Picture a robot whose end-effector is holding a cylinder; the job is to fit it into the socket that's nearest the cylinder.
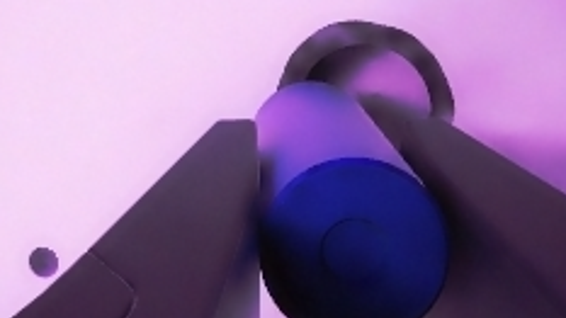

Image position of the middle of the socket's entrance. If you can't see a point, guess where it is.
[363, 109]

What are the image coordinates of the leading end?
[310, 141]

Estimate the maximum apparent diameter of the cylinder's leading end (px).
123

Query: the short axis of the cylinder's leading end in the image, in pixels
120

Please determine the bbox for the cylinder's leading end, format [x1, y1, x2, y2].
[249, 80, 372, 202]

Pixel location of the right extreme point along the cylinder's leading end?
[372, 142]

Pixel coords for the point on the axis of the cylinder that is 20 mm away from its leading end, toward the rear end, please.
[324, 175]

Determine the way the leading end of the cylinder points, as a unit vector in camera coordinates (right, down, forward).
[0.04, -0.05, 1.00]

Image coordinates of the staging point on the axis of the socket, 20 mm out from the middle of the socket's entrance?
[352, 148]

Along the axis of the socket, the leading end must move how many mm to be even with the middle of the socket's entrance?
Unclear when looking along the axis: probably 0 to 13 mm. A look from the side would settle it.

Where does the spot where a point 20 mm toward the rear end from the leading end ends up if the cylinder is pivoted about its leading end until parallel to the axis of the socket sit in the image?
[290, 186]

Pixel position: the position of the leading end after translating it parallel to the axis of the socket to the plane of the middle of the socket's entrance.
[312, 138]

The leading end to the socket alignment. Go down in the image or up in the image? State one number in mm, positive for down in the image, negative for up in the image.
-4.2

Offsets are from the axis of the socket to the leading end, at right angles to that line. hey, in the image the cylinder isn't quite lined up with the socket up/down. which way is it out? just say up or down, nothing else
down

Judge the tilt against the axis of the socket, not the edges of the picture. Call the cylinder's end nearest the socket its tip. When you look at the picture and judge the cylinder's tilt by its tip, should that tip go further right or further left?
The tip should go further right.

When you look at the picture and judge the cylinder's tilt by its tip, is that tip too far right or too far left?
The tip is too far left.

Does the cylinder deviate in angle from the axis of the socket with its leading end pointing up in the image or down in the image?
Down

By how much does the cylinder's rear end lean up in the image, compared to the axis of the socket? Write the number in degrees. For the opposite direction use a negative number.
3.7
